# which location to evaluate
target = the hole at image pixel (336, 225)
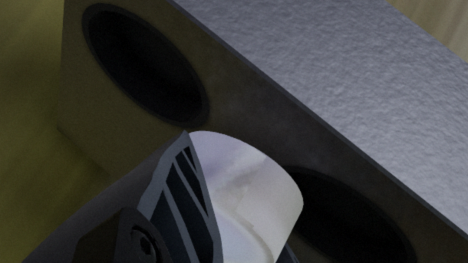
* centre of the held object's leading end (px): (240, 174)
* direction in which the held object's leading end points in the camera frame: [0.49, -0.72, 0.49]
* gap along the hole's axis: 5.6 mm
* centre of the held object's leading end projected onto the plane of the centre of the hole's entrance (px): (256, 154)
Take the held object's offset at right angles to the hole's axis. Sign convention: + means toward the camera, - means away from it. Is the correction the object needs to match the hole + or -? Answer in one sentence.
The correction is -.
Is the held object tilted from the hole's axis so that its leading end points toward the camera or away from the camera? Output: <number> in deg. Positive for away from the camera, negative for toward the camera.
1
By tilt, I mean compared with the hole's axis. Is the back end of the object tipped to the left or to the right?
right
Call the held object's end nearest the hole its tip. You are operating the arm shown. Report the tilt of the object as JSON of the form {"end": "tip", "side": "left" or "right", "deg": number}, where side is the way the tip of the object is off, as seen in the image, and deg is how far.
{"end": "tip", "side": "left", "deg": 7}
